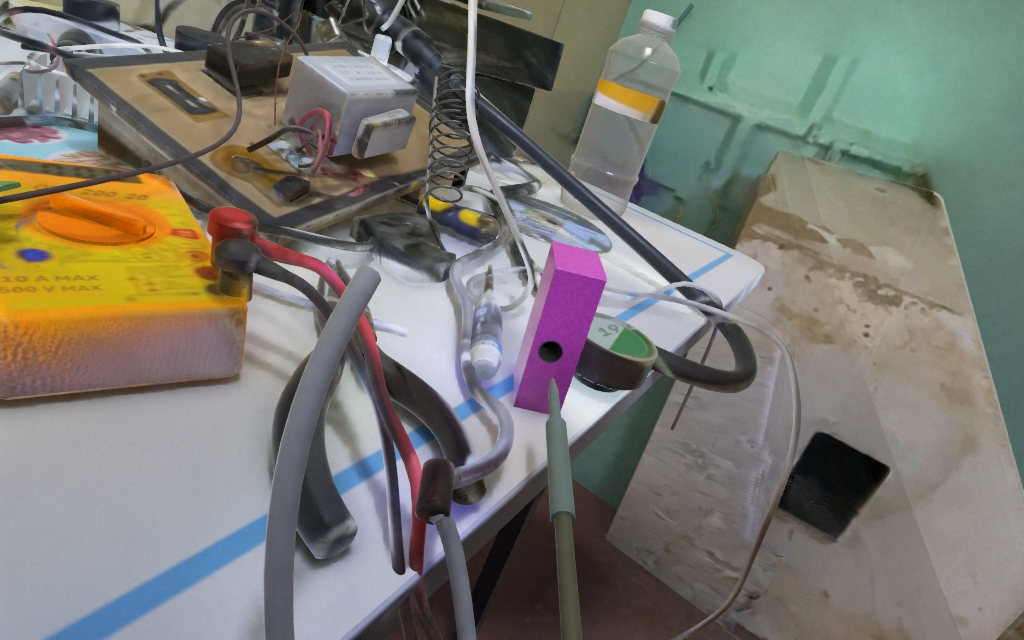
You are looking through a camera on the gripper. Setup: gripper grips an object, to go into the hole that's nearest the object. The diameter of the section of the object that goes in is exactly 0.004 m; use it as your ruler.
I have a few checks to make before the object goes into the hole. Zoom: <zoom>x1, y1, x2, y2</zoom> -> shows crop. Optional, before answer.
<zoom>480, 310, 600, 430</zoom>
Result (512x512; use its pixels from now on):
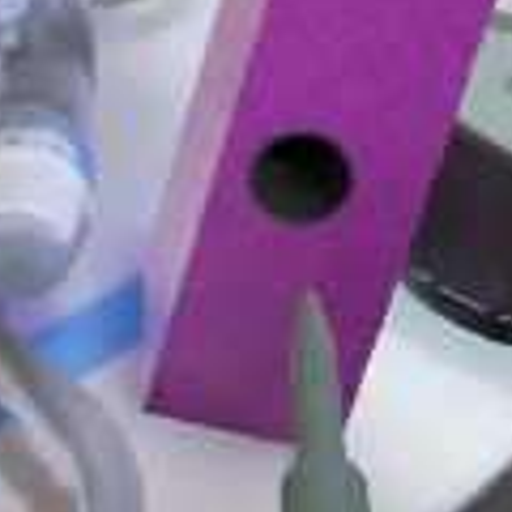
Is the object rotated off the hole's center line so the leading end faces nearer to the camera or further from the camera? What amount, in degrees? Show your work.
If it were straight, the object would be seen about 32° from end-on
It's seen about 36° from end-on
Its rear end leans 36 - 32 = 4° further from the camera, so its leading end points nearer to the camera
=> Nearer, 4°
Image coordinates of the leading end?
[309, 296]
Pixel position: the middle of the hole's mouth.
[301, 178]
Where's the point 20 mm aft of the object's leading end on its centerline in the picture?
[319, 434]
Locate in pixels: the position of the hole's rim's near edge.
[297, 135]
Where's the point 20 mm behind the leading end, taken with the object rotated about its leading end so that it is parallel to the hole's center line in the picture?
[320, 421]
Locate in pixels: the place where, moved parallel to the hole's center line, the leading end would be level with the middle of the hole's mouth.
[298, 178]
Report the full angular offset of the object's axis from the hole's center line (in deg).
4°
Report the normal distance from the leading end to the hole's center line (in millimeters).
0.3 mm
